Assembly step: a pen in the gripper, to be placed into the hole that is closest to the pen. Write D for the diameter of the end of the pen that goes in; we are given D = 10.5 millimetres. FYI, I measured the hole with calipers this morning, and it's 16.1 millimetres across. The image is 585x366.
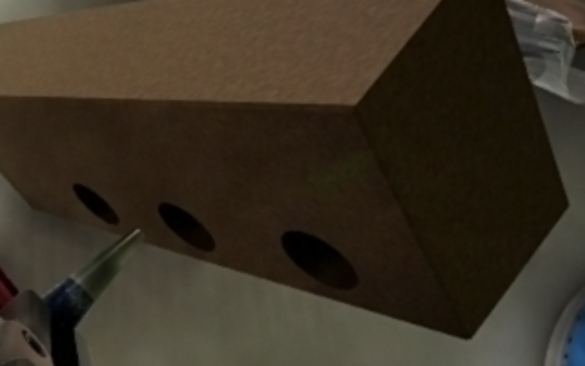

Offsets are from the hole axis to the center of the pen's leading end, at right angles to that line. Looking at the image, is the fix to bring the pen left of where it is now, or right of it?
The fix is to bring it right.

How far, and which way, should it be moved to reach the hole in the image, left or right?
7.3 mm right

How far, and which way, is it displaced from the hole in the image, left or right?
7.3 mm left

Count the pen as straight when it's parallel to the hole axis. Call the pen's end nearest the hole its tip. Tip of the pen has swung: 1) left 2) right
2

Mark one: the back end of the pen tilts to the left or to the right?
left

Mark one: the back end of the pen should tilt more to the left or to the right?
right

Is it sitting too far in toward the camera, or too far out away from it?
Too far out away from it
